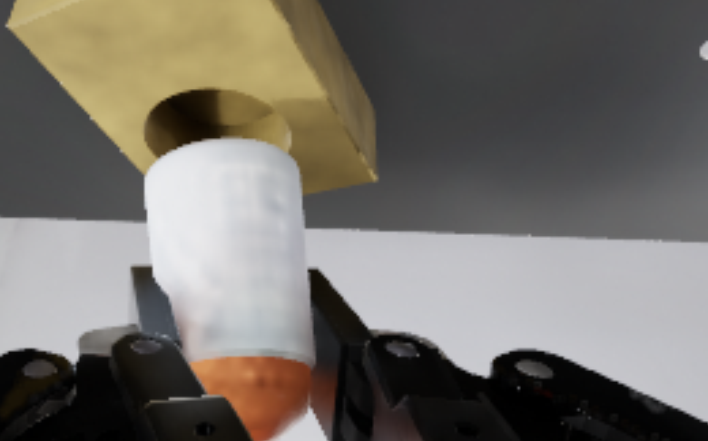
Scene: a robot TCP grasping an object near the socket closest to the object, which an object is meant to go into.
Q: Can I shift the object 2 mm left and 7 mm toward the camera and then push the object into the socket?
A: Not yet. That move goes the wrong way. Swing the object's back end 10 degrees left and 8 degrees toward the camera, pivoting on its leading end. Shift the object 2 mm left and 7 mm away from the camera. Then push it straight in.
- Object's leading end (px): [219, 172]
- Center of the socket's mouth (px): [215, 138]
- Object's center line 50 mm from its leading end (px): [240, 392]
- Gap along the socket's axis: 15 mm
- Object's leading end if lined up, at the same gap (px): [209, 188]
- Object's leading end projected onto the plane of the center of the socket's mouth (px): [225, 121]
